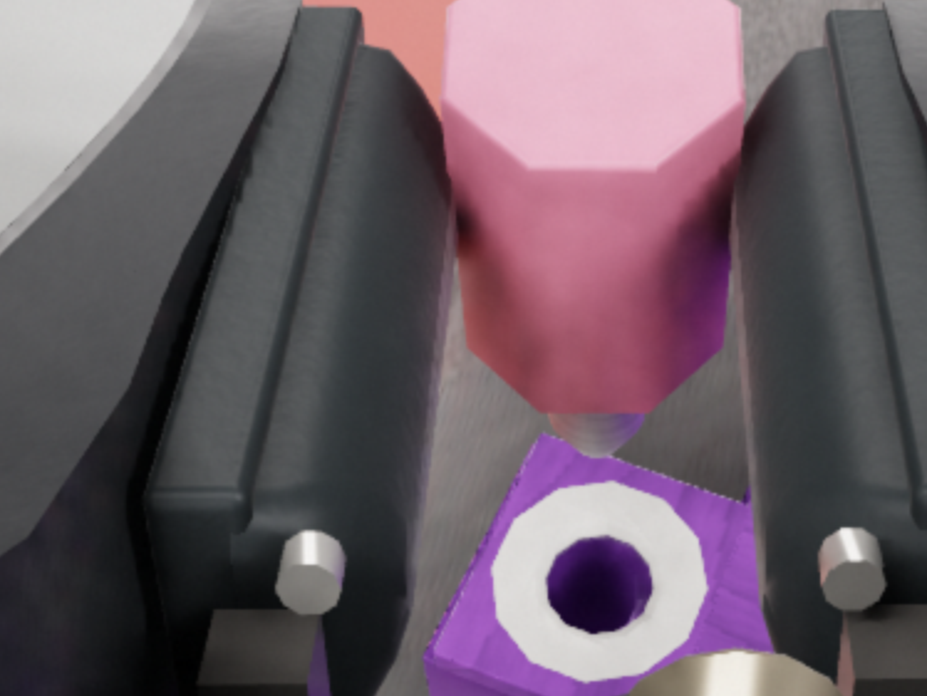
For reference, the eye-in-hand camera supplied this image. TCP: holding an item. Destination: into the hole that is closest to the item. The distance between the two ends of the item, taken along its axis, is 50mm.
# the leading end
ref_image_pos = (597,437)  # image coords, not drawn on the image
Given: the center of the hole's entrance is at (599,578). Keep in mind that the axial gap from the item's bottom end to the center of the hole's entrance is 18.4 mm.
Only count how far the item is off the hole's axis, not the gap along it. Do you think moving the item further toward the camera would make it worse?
No
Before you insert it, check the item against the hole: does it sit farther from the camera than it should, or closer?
Farther
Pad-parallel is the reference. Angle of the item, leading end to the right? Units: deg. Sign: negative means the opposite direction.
0
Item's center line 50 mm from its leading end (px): (593,47)
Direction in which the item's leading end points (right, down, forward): [-0.03, 0.63, 0.78]
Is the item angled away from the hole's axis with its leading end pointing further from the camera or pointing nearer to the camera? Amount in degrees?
Further, 1°
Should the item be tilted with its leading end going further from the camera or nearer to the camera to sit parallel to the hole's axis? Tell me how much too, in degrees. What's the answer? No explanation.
Nearer, 1°
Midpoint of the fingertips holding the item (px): (595,135)
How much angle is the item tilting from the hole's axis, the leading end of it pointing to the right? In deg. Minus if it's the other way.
0
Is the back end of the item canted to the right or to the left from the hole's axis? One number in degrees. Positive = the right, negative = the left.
0
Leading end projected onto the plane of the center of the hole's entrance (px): (598,538)
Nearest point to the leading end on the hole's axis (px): (597,479)
